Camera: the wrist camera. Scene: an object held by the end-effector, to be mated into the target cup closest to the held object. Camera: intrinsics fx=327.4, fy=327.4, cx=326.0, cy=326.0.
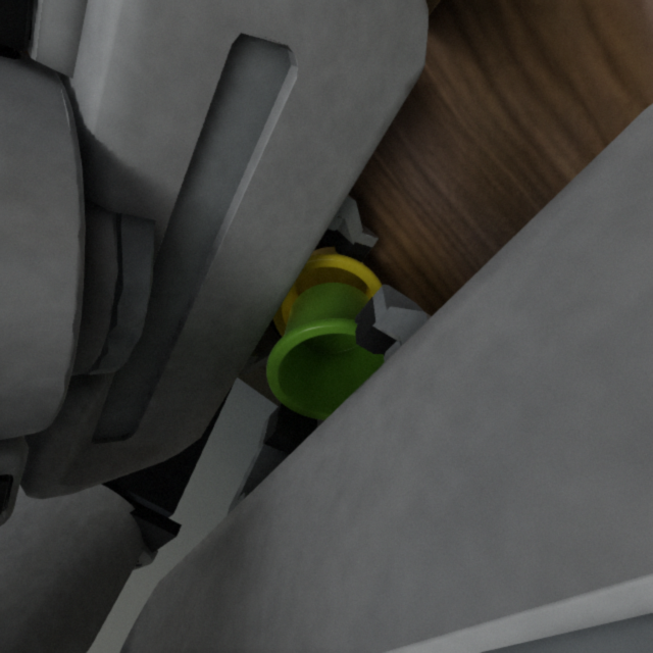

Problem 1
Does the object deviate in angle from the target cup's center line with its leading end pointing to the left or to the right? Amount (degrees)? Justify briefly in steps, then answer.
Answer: Leading end at (332, 319)
30 mm back along its center line: (334, 365)
If it were straight, that would be at (329, 357)
The difference has a component of 5.6 px to the right
At about 2.62 px/mm, that's 5.6 / 2.62 = 2.1 mm
Its back end leans asin(2.1 / 30) = 4° that way, so its leading end points to the left
=> 4° left

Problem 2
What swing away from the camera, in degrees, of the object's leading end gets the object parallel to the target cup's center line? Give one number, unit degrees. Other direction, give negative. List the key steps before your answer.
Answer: Leading end at (332, 319)
30 mm back along its center line: (334, 365)
If it were straight, that would be at (329, 357)
The difference has a component of 7.7 px further from the camera
At about 2.14 px/mm, that's 7.7 / 2.14 = 3.6 mm
Its back end leans asin(3.6 / 30) = 7° that way, so its leading end points nearer to the camera
=> +7

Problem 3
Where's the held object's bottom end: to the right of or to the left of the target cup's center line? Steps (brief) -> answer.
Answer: Leading end at (332, 319), target cup at (328, 312)
Gap along the axis ≈ 5.1 mm
Pushed straight in, it lands at (332, 314)
Its miss has a component of 4.2 px to the right
Scale that way ≈ 2.12 px/mm
Offset = 4.2 / 2.12 = 2.0 mm
=> Right

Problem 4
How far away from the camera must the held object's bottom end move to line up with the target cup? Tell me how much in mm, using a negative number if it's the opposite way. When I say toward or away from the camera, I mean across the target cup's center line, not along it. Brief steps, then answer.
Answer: Leading end at (332, 319), target cup at (328, 312)
Gap along the axis ≈ 5.1 mm
Pushed straight in, it lands at (332, 314)
Its miss has a component of 1.8 px further from the camera
Scale that way ≈ 1.88 px/mm
Offset = 1.8 / 1.88 = 1.0 mm
=> -1.0
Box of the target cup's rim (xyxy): [282, 267, 376, 351]
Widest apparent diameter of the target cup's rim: 94 px
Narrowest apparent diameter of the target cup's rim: 84 px
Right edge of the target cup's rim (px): (375, 316)
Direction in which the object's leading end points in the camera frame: [-0.01, -0.60, 0.80]
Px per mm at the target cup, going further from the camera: 1.9
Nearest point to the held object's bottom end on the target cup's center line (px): (328, 317)
